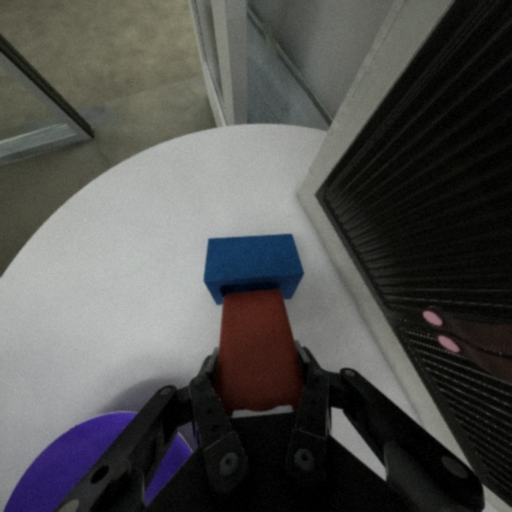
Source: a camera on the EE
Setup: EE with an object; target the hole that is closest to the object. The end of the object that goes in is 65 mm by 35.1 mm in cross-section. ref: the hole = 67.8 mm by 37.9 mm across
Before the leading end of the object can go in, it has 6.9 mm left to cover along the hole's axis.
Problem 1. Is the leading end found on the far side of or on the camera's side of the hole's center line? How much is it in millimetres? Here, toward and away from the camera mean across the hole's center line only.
Hard to tell from this view: probably between 4.0 mm to the camera's side and 8.0 mm to the far side. I'd look again from closer, or from another side.
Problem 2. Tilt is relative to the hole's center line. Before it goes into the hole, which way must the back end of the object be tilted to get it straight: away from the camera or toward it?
The back end must be tilted 14° away from the camera.
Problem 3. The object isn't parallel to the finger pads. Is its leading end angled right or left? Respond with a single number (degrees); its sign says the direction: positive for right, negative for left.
-1
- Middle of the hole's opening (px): (250, 290)
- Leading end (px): (252, 297)
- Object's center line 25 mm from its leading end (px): (254, 317)
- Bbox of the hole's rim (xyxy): [218, 280, 281, 298]
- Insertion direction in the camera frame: [-0.09, -0.80, 0.59]
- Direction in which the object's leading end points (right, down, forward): [-0.08, -0.64, 0.76]
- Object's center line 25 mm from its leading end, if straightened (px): (254, 320)
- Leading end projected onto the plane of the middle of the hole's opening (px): (252, 292)
